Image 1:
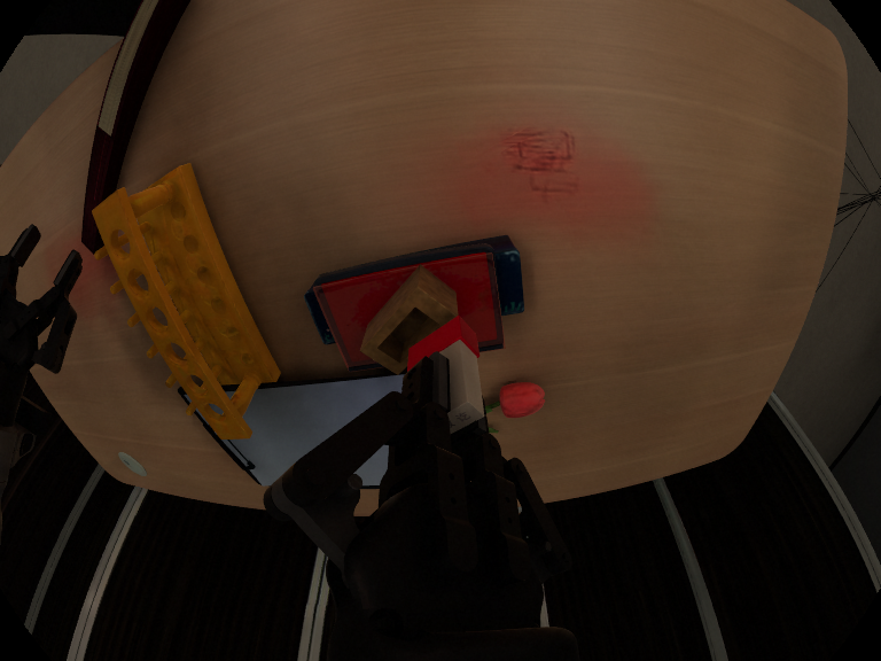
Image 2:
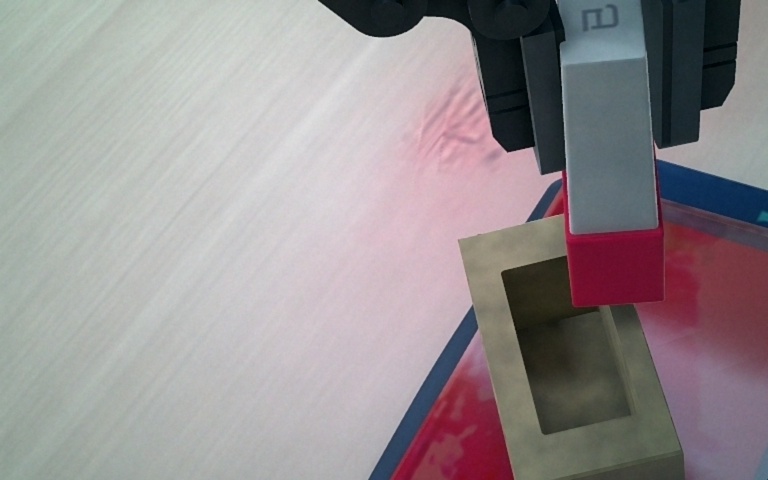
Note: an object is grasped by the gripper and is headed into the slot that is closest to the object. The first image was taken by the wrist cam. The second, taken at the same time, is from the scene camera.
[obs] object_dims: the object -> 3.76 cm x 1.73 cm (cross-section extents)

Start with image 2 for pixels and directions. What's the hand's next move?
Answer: Turn the object 11 degrees counterclockwise, as seen from its back end. Shift the object 11.5 mm left and 18.2 mm closer to the camera. Then guide it straight in.
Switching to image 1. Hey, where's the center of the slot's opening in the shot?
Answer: (407, 336)
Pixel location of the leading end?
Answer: (442, 341)
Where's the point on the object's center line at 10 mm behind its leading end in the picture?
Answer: (442, 351)
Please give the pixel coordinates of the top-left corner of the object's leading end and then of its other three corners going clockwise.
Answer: (408, 348), (458, 314), (476, 334), (426, 365)
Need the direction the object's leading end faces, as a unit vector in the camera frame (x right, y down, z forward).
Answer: [-0.02, -0.57, 0.82]
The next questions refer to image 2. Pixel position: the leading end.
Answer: (612, 226)
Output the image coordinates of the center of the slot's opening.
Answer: (567, 338)
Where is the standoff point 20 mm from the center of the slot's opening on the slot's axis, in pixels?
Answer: (558, 280)
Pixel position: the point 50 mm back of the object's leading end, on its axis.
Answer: (601, 47)
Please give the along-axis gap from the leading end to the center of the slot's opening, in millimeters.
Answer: 10.0 mm
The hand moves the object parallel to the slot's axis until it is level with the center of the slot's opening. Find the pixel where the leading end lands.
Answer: (615, 256)
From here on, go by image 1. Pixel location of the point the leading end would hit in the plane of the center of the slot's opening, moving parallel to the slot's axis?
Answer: (441, 331)
